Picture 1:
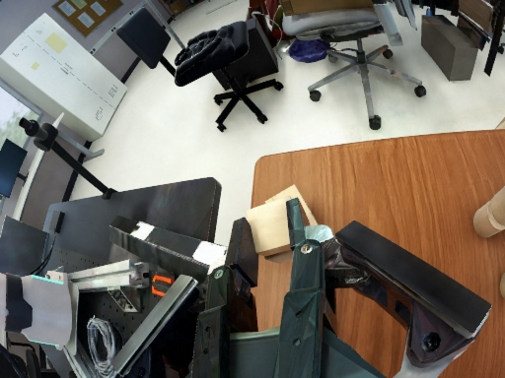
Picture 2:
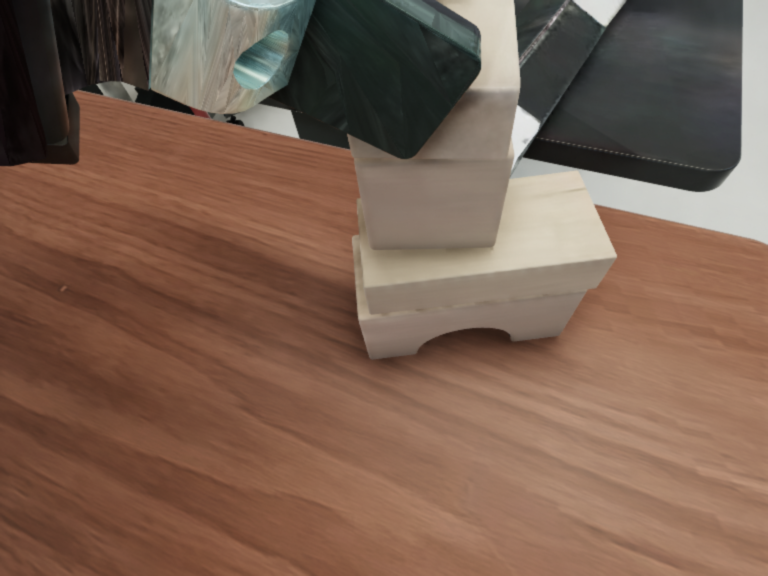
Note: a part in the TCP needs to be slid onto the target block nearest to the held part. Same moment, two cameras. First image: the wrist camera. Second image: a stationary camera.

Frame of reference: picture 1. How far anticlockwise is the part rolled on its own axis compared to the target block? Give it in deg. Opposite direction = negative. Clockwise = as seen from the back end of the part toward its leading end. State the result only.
-4

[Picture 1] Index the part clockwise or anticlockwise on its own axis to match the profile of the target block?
anticlockwise

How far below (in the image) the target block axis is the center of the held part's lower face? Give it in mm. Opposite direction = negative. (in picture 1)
0

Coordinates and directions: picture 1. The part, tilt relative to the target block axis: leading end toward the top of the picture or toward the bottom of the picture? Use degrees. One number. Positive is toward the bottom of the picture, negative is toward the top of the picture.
0
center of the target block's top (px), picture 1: (278, 230)
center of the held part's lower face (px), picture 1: (279, 230)
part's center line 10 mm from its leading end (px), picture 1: (274, 226)
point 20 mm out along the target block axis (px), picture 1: (267, 222)
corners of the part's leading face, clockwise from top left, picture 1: (254, 216), (295, 202), (307, 244), (262, 257)
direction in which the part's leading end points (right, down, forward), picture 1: [0.41, 0.40, 0.82]
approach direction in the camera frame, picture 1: [0.42, 0.40, 0.82]
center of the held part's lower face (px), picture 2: (432, 109)
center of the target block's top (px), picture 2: (431, 108)
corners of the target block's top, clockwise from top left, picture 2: (361, 70), (500, 62), (517, 155), (352, 162)
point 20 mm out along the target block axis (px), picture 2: (432, 2)
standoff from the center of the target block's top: 0 mm
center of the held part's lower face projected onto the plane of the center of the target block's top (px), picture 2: (432, 110)
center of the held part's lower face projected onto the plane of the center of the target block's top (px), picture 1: (279, 230)
